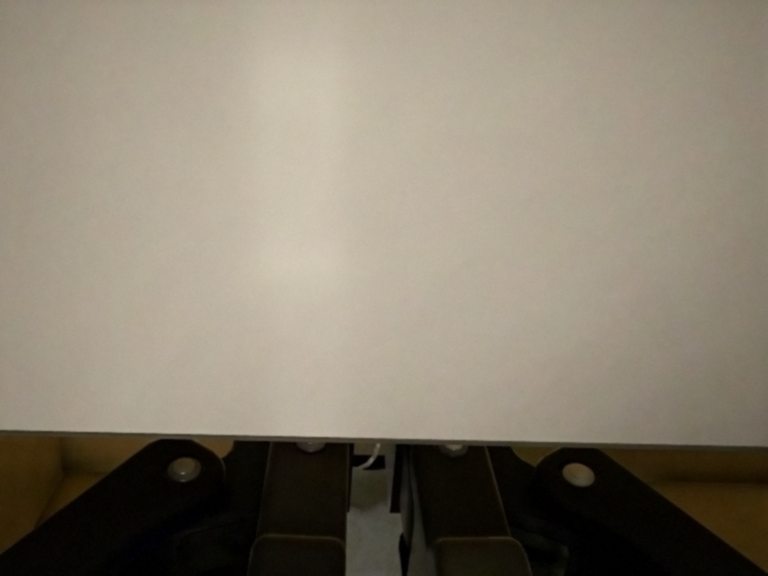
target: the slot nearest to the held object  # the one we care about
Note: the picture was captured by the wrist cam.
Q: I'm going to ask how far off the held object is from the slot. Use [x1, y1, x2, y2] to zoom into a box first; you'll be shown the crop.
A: [280, 410, 410, 540]
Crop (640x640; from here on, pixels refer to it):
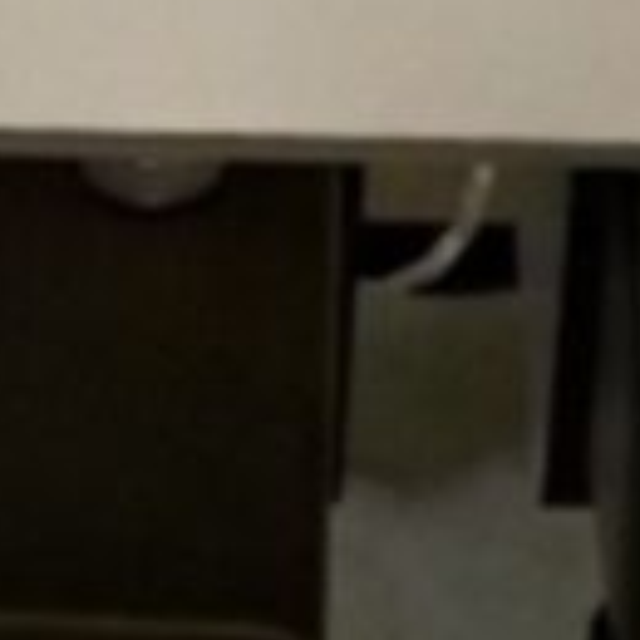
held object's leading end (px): (381, 301)
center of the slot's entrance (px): (382, 257)
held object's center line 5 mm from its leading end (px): (388, 196)
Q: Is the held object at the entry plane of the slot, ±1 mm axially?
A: yes
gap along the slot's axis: 0.5 mm
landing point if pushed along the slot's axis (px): (380, 311)
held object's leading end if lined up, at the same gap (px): (383, 246)
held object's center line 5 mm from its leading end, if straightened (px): (388, 203)
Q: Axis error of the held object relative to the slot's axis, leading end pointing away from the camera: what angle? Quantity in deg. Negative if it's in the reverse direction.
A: -8
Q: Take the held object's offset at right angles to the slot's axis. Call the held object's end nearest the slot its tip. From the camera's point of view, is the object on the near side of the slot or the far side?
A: The near side.
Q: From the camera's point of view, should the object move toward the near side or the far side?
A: Toward the far side.
